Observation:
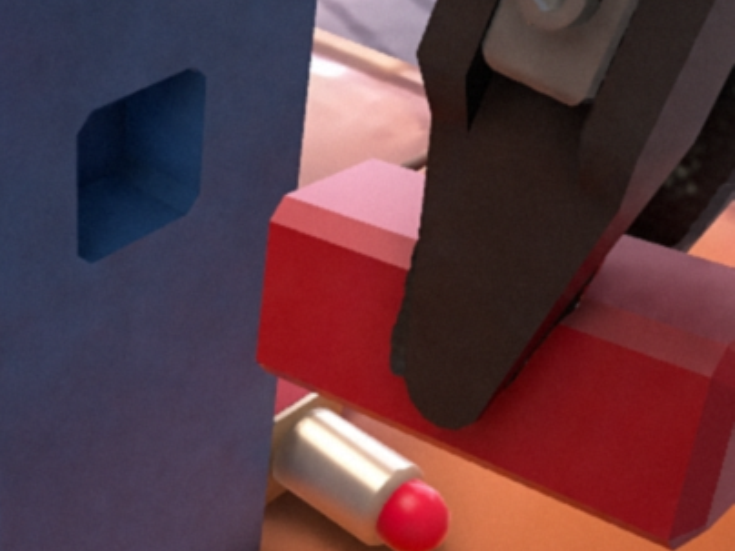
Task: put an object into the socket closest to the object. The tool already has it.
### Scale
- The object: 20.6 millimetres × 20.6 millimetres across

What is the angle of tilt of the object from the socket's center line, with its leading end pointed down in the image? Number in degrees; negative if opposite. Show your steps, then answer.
Leading end at x=319, y=264
30 mm back along its center line: x=582, y=361
If it were straight, that would be at x=563, y=397
The difference has a component of 40.1 px up in the image
At about 10.58 px/mm, that's 40.1 / 10.58 = 3.8 mm
Its tail end leans asin(3.8 / 30) = 7° that way, so its leading end points down in the image
So: +7

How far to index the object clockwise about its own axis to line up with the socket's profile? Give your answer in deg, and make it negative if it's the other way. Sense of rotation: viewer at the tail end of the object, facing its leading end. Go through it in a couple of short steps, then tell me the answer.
Across its leading end, its midline runs from x=310, y=348 to x=330, y=176
Matched to the socket, that would run from x=318, y=342 to x=321, y=180
So it's rolled about 8° clockwise
So: -8

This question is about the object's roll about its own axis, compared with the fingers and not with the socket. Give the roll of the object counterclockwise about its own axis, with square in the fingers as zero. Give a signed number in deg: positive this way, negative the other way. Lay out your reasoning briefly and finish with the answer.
Across its leading end, its midline runs from x=310, y=348 to x=330, y=176
Square in the fingers, that would run from x=303, y=350 to x=336, y=173
So it's rolled about 7° counterclockwise
So: +7

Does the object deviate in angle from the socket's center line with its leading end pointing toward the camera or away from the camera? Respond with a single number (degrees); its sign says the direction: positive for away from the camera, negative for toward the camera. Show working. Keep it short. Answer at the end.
If it were straight, the object would be seen about 61° from end-on
It's seen about 61° from end-on
Its tail end leans 61 - 61 = 0°
So: 0

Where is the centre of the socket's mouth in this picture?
x=142, y=166

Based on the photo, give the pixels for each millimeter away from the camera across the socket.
5.0

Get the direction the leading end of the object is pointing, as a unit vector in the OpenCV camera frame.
[-0.70, -0.32, 0.63]

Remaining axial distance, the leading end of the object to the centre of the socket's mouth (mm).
28.2 mm

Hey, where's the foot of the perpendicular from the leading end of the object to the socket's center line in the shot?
x=322, y=263

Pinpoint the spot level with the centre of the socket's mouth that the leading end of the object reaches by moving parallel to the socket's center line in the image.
x=139, y=166
